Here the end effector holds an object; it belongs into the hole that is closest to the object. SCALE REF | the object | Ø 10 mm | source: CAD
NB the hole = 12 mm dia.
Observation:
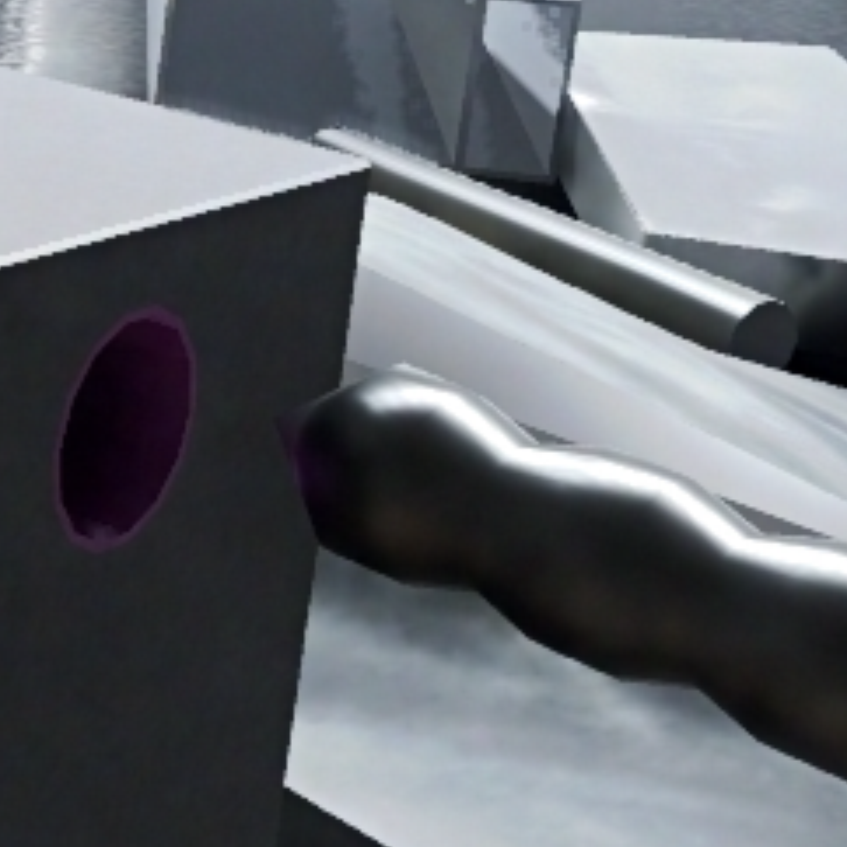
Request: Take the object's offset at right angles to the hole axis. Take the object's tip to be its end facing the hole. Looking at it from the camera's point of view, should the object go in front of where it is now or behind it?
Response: front
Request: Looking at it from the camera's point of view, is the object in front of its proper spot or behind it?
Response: behind
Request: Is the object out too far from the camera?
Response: Yes
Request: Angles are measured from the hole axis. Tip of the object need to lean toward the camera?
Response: Yes
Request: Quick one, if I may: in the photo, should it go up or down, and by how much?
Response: Down, 2.7 mm
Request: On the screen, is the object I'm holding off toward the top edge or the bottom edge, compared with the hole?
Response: top
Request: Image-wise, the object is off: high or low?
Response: High
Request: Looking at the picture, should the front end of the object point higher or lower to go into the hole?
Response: lower
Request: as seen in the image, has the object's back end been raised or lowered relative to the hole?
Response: it's been lowered.
